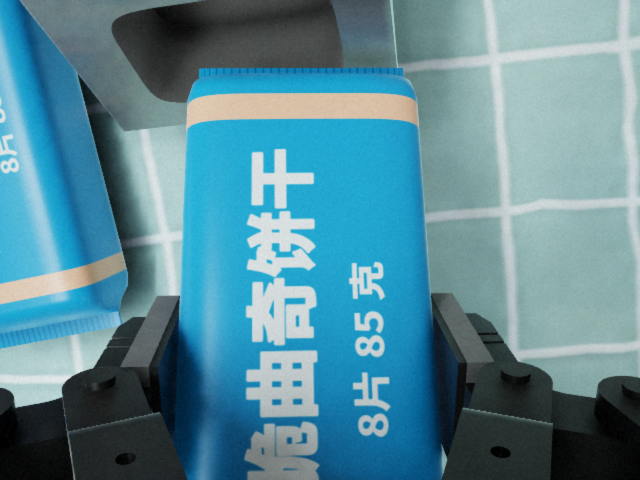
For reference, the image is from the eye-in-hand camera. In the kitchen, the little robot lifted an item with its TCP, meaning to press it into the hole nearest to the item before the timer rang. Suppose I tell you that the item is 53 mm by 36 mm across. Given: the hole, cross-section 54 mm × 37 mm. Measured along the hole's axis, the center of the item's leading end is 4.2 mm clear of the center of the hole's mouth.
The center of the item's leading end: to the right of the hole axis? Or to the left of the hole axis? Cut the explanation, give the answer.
right

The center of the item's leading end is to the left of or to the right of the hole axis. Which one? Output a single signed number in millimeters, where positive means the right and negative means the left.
17.0

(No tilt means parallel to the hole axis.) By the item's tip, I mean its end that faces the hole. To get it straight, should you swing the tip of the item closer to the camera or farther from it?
farther
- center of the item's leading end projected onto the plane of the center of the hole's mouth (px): [301, 55]
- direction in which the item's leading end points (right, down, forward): [-0.02, -0.96, 0.29]

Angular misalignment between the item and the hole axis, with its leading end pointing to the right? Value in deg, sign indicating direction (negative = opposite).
-0.7

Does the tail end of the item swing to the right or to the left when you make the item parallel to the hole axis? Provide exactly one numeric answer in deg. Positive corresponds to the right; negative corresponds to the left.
-0.7

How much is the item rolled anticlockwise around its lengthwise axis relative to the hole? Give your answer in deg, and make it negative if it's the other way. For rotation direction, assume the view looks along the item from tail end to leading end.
-11.1
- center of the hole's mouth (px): [233, 52]
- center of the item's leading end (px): [301, 68]
